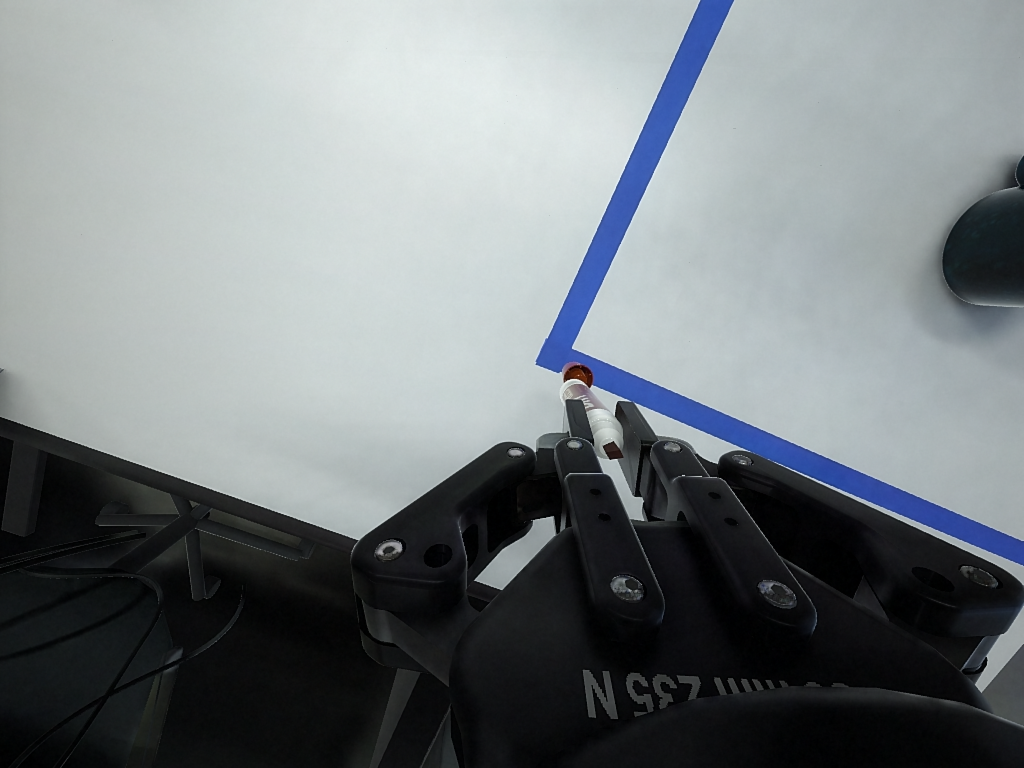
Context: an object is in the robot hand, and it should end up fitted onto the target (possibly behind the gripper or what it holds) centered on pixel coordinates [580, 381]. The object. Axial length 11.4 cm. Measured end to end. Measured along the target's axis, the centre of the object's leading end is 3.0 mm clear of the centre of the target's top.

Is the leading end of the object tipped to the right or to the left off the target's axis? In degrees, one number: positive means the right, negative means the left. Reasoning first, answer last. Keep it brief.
Leading end at (573, 393)
50 mm back along its center line: (586, 412)
If it were straight, that would be at (590, 419)
The difference has a component of 4.6 px to the left
At about 2.03 px/mm, that's 4.6 / 2.03 = 2.3 mm
Its back end leans asin(2.3 / 50) = 3° that way, so its leading end points to the right
So: 3
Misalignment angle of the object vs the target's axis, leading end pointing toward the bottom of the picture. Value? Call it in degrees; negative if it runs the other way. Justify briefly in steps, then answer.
Leading end at (573, 393)
50 mm back along its center line: (586, 412)
If it were straight, that would be at (590, 419)
The difference has a component of 7.1 px toward the top of the picture
At about 1.94 px/mm, that's 7.1 / 1.94 = 3.7 mm
Its back end leans asin(3.7 / 50) = 4° that way, so its leading end points toward the bottom of the picture
So: 4
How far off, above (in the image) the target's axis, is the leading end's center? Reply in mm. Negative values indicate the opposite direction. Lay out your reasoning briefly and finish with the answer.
Leading end at (573, 393), target at (580, 381)
Gap along the axis ≈ 3.0 mm
Pushed straight on, it lands at (573, 392)
Its miss has a component of 10.9 px toward the bottom of the picture
Scale that way ≈ 1.57 px/mm
Offset = 10.9 / 1.57 = 6.9 mm
So: -6.9
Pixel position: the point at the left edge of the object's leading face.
(559, 393)
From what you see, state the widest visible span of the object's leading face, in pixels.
29
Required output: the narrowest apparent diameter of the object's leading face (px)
28
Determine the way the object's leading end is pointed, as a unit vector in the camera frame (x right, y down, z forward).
[0.03, -0.16, 0.99]
